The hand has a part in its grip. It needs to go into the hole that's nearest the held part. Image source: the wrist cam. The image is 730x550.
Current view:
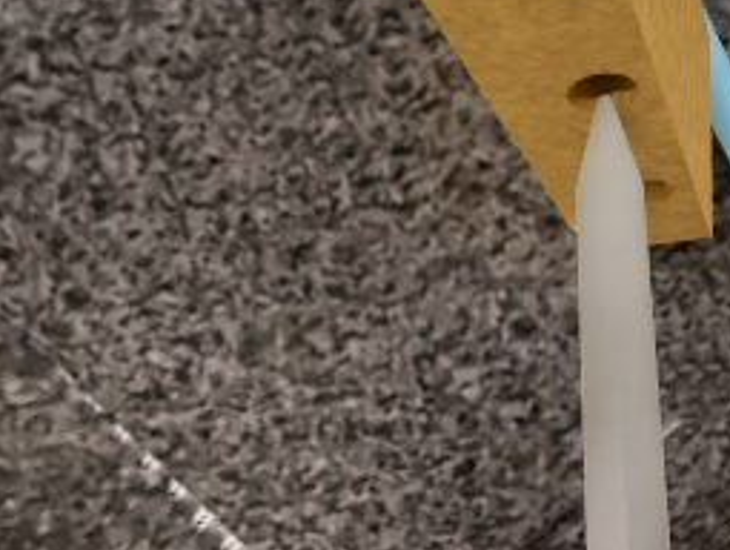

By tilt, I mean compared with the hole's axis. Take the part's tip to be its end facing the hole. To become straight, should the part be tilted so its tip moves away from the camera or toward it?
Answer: It should be tilted so its tip moves toward the camera.
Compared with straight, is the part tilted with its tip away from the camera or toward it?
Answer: It's tilted with its tip away from the camera.
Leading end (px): (604, 100)
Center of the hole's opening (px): (603, 93)
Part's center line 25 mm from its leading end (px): (609, 199)
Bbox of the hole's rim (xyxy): [566, 73, 640, 112]
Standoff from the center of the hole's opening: 2 mm
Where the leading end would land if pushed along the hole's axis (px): (604, 93)
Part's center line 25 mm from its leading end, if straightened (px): (604, 218)
